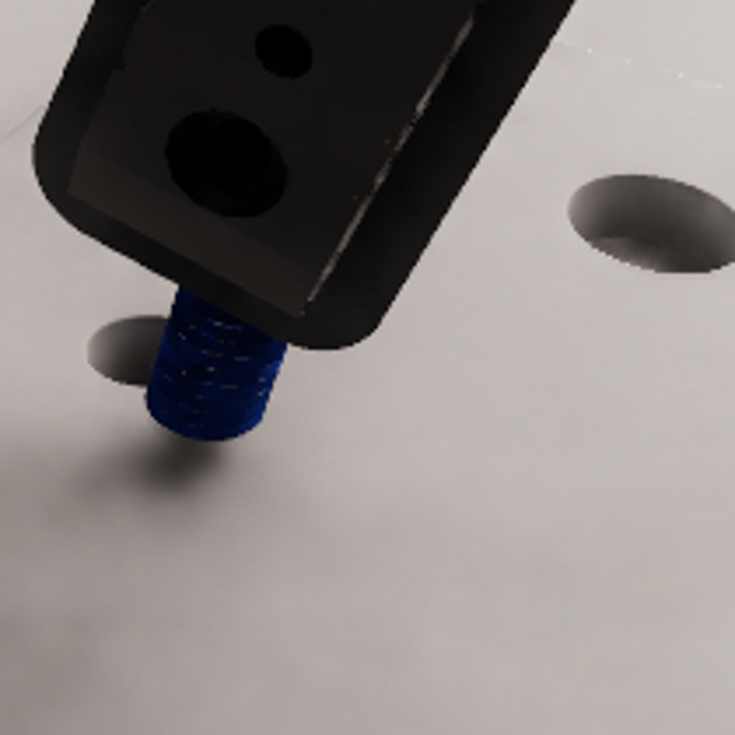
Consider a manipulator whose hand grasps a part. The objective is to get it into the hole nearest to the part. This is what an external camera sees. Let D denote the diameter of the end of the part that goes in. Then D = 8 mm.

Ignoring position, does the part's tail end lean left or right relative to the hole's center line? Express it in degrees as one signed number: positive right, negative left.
+9

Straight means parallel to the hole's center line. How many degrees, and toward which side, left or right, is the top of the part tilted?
9 degrees, right

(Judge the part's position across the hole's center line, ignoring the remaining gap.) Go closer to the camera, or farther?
Farther.

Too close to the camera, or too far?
Too close.

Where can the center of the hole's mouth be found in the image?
(150, 349)

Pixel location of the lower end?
(204, 406)

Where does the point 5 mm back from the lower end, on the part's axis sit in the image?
(221, 354)

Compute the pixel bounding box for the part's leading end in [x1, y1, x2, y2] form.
[143, 368, 262, 447]

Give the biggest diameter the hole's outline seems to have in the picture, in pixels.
127

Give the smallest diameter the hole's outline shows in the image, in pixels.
70

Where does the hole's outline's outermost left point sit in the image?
(85, 346)

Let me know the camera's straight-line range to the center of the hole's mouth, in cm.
14.7 cm

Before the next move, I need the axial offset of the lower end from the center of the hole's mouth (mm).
3.3

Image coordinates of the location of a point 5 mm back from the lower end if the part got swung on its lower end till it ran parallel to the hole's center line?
(209, 349)

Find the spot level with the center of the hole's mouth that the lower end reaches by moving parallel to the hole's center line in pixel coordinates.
(200, 443)
